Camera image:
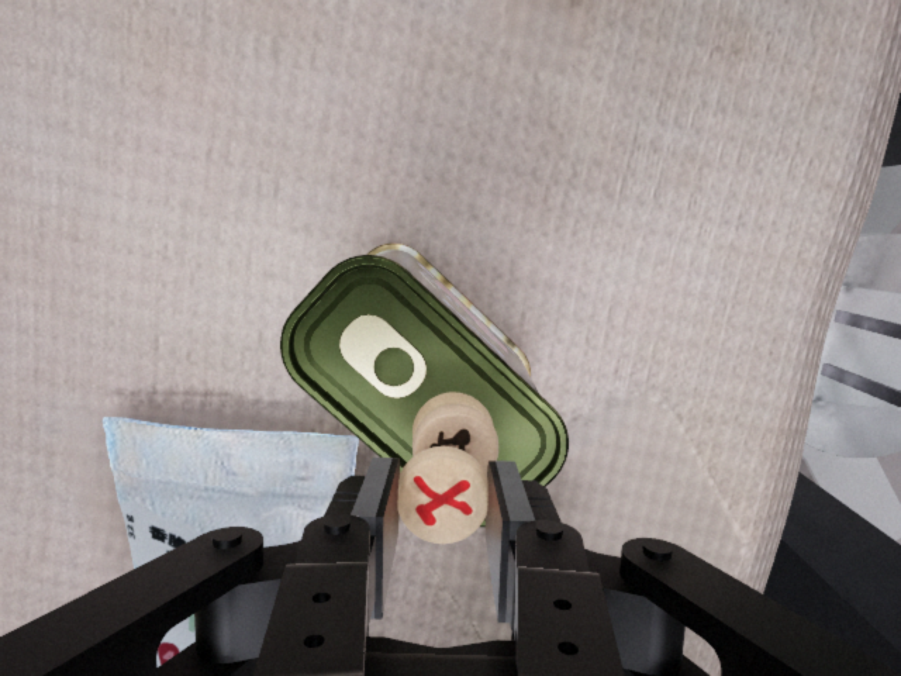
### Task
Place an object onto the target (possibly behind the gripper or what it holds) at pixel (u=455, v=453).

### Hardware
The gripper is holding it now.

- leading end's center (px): (443, 486)
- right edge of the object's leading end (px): (487, 486)
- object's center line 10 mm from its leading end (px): (442, 502)
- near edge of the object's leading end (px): (442, 444)
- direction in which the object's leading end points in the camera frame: [0.00, -0.15, 0.99]
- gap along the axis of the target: 8 mm
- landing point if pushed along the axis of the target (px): (443, 474)
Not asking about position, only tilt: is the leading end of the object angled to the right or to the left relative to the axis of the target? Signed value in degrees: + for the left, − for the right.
0
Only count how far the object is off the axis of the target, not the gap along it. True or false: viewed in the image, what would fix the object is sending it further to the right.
True
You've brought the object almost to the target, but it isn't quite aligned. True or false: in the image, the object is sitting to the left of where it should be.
True
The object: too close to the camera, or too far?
Too far
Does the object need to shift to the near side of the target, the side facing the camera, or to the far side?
near
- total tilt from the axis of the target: 3°
